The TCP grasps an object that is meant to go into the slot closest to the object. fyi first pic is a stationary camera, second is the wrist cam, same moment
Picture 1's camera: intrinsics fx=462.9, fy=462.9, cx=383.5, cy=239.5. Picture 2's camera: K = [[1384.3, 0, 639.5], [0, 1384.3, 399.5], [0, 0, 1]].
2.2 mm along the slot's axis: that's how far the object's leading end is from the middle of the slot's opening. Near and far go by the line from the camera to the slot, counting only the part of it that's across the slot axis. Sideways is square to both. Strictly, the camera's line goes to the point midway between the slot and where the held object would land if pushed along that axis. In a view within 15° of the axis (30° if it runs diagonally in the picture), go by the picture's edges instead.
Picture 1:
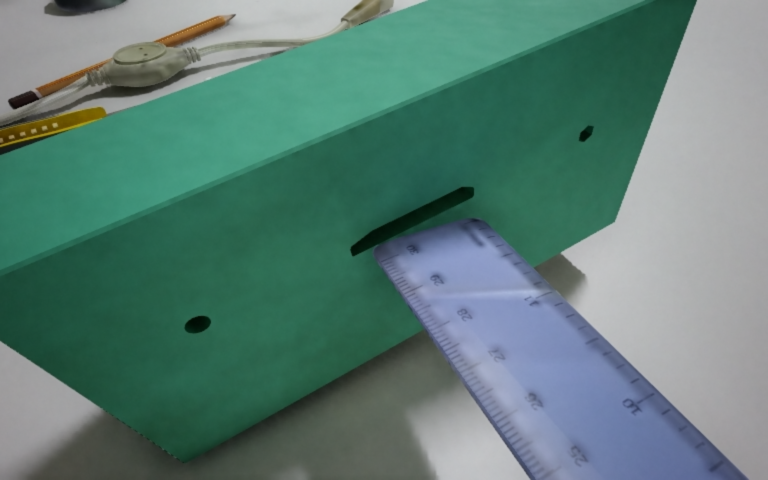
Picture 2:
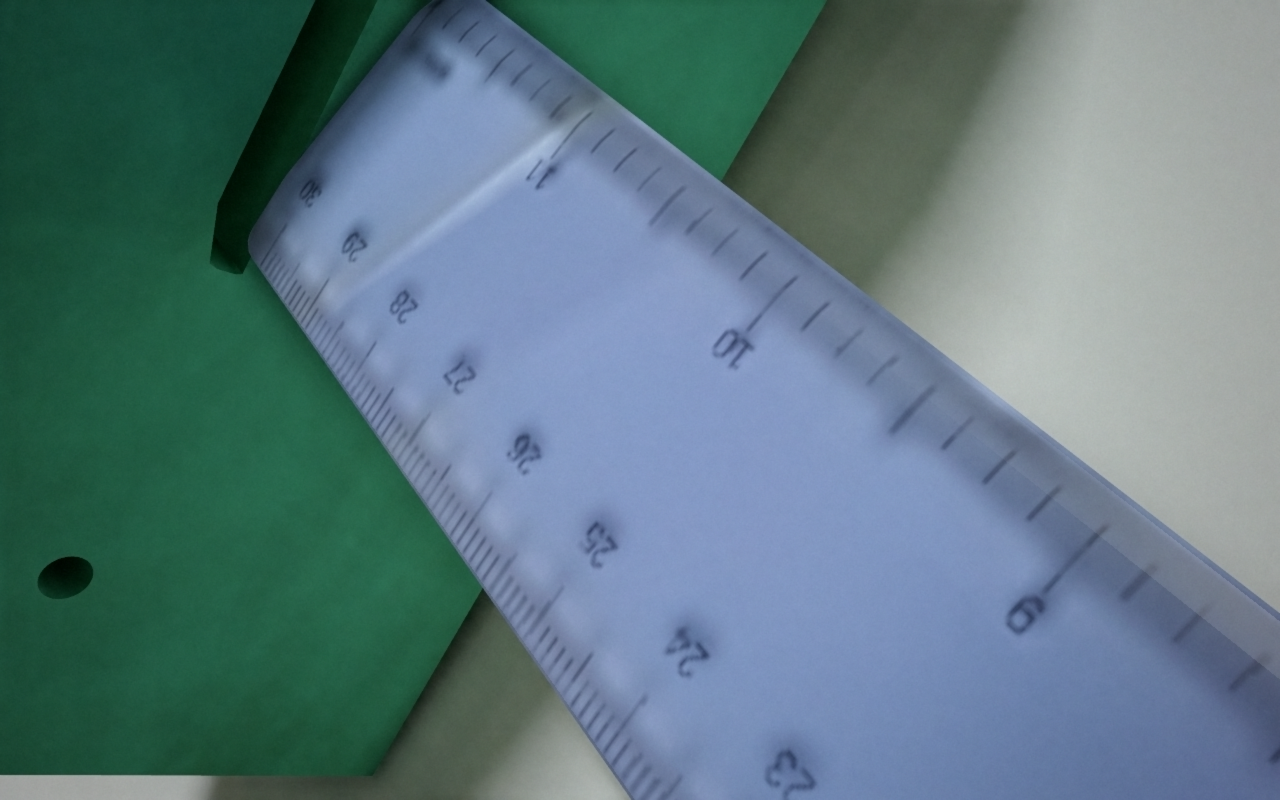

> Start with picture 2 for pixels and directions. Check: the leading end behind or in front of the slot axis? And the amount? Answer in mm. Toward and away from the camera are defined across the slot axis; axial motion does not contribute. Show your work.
Picture 2: leading end at (342, 113), slot at (295, 105)
Picture 1: leading end at (425, 230), slot at (414, 218)
Let g be the gap along the axis, d the offset away from picture 2's camera, and s the offset to the right in picture 2
s ≈ 2.5 mm
In picture 2 it looks 3.2 mm out along the axis: 0.5 g + 0.86 d - 0.02 s = 3.2
In picture 1 it looks 3.9 mm out along the axis: 0.79 g + 0.43 d + 0.44 s = 3.9
Solving: g = 2.2 mm, d = 2.5 mm
Answer: 2.5 mm behind
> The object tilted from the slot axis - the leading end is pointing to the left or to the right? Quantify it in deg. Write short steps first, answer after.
Leading end at (342, 113)
50 mm back along its center line: (624, 413)
If it were straight, that would be at (637, 407)
The difference has a component of 13.8 px to the left
At about 15.27 px/mm, that's 13.8 / 15.27 = 0.9 mm
Its back end leans asin(0.9 / 50) = 1° that way, so its leading end points to the right
Answer: 1° right
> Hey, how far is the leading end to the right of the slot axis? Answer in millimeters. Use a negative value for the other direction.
+2.5
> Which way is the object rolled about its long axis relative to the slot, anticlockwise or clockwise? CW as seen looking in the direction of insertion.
clockwise
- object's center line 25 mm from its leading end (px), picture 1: (488, 303)
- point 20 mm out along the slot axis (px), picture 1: (464, 274)
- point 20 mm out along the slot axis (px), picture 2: (387, 201)
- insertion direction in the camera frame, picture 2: [-0.53, -0.52, 0.67]
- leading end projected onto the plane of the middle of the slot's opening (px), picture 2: (333, 103)
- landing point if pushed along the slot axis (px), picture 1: (420, 225)
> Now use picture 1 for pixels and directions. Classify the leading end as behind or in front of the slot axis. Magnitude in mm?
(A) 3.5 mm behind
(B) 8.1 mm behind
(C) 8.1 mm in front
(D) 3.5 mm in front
A
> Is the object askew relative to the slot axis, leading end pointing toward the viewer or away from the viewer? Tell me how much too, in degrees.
1° away
